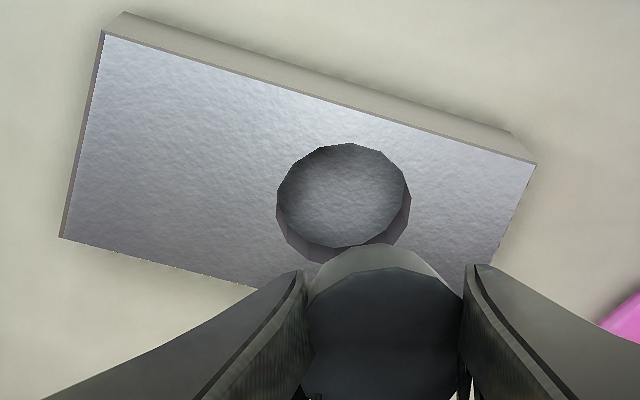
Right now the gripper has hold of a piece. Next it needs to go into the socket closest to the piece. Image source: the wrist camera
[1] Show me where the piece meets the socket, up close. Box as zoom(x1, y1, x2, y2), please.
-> zoom(230, 80, 550, 400)
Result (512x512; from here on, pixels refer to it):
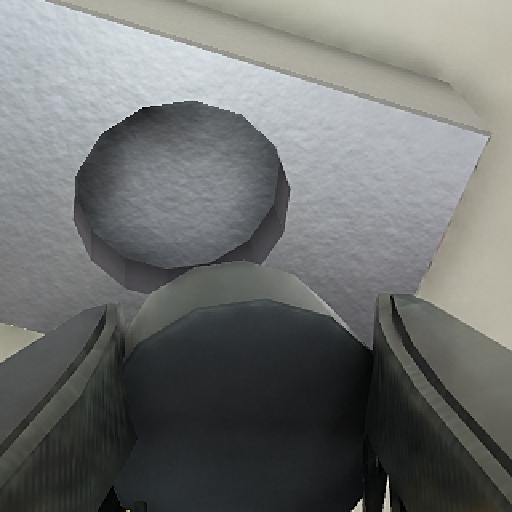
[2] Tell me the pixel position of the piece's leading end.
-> (229, 354)
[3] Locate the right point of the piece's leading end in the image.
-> (340, 333)
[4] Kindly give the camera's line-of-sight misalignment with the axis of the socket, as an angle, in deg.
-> 24.6
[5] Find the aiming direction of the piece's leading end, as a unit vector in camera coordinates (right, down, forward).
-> [-0.04, -0.38, 0.92]
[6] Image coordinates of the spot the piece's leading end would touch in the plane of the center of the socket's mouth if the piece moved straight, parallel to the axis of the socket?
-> (205, 239)
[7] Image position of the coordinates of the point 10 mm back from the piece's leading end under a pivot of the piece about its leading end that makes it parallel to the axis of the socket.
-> (243, 423)
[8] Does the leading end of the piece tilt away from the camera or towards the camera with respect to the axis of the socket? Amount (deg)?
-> 1.2° away
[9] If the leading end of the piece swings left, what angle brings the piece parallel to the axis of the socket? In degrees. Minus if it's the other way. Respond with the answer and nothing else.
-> -0.3
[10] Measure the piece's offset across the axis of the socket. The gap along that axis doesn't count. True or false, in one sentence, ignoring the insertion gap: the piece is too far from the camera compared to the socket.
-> True, it is too far from the camera.
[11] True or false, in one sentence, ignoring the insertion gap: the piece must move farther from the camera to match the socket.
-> False, it must not move farther from the camera.
